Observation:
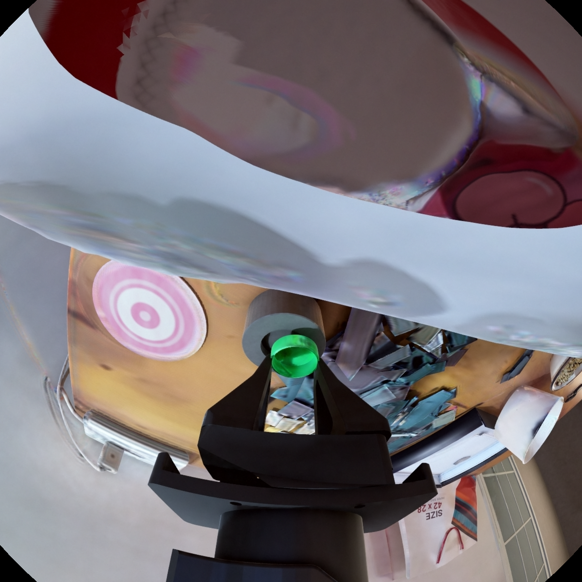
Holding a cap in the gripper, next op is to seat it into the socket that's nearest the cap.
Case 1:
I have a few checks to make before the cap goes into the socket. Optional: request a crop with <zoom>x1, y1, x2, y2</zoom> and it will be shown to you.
<zoom>220, 270, 350, 400</zoom>
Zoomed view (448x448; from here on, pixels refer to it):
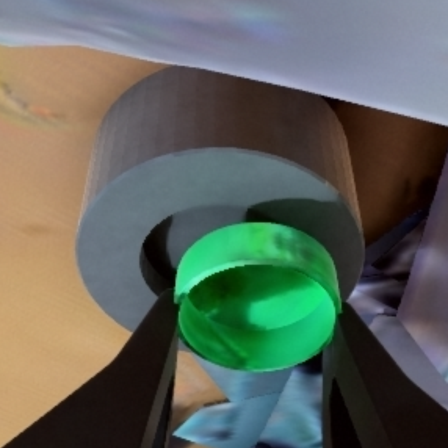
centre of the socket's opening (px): x=220, y=264
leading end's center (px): x=256, y=277
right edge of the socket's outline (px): x=300, y=262
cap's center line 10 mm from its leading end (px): x=257, y=316
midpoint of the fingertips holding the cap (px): x=254, y=321
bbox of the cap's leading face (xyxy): [177, 218, 335, 329]
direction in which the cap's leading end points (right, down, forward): [0.00, -0.53, 0.85]
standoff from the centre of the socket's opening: 7 mm
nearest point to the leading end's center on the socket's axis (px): x=219, y=289
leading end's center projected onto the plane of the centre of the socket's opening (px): x=255, y=251
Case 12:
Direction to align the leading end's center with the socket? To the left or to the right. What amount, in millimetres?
left, 7 mm
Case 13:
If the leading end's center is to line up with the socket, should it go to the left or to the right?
left
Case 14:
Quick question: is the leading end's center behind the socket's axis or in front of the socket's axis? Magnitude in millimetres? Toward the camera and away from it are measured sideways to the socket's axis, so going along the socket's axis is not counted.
in front, 3 mm
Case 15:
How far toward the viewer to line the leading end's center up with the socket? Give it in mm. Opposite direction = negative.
-3
